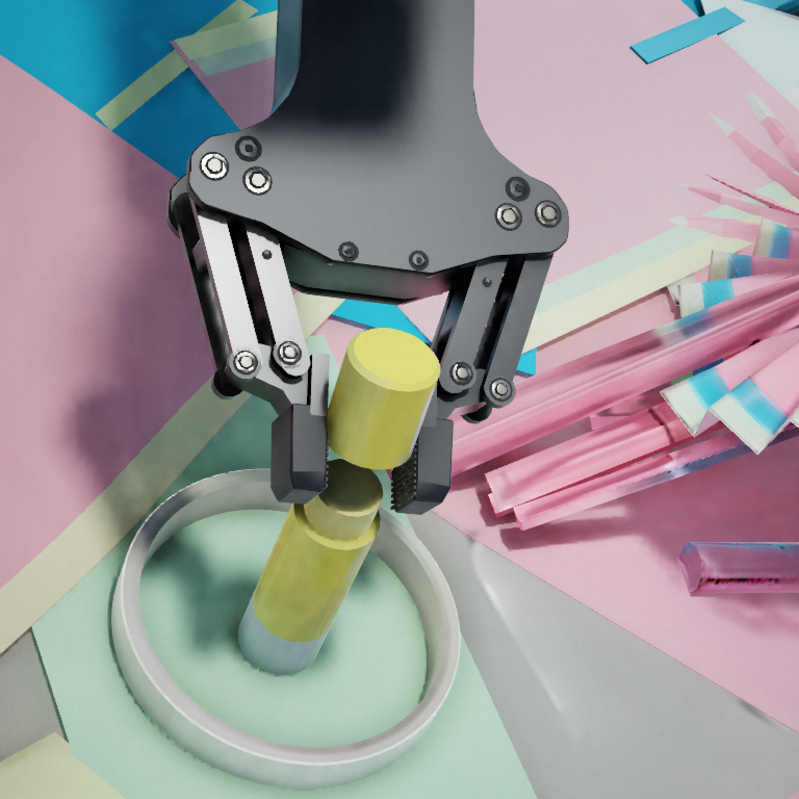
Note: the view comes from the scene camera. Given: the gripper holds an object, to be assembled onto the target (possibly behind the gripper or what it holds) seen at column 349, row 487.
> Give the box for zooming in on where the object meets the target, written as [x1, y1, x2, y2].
[250, 330, 510, 590]
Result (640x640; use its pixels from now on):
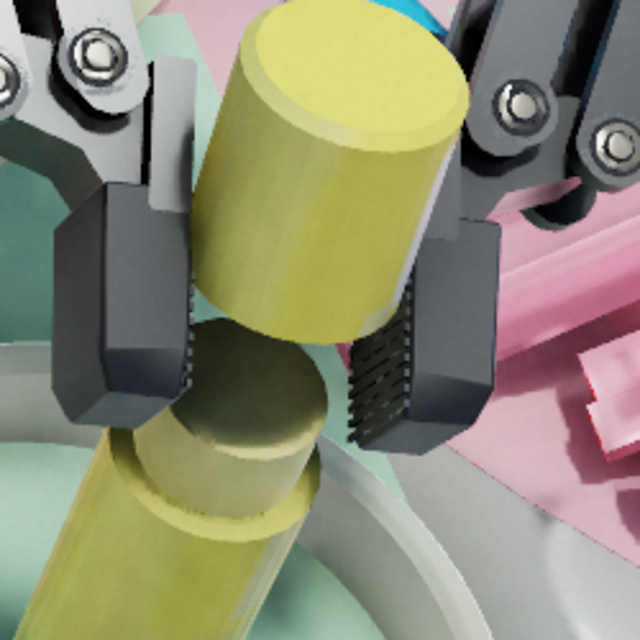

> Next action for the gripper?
Tilt the object's rear end 5 degrees right and 8 degrees toward the camera, pivoting on its bottom. Shift the object 0.8 mm right and 2.1 mm toward the camera. Then guide it straight on.

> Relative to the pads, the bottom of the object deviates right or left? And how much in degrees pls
0 degrees
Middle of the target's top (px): (244, 387)
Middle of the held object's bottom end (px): (291, 265)
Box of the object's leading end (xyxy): [179, 188, 401, 344]
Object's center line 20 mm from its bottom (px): (347, 97)
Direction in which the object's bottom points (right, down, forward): [-0.25, 0.75, 0.62]
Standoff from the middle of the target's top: 15.7 mm
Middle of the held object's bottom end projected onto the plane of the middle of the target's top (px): (243, 368)
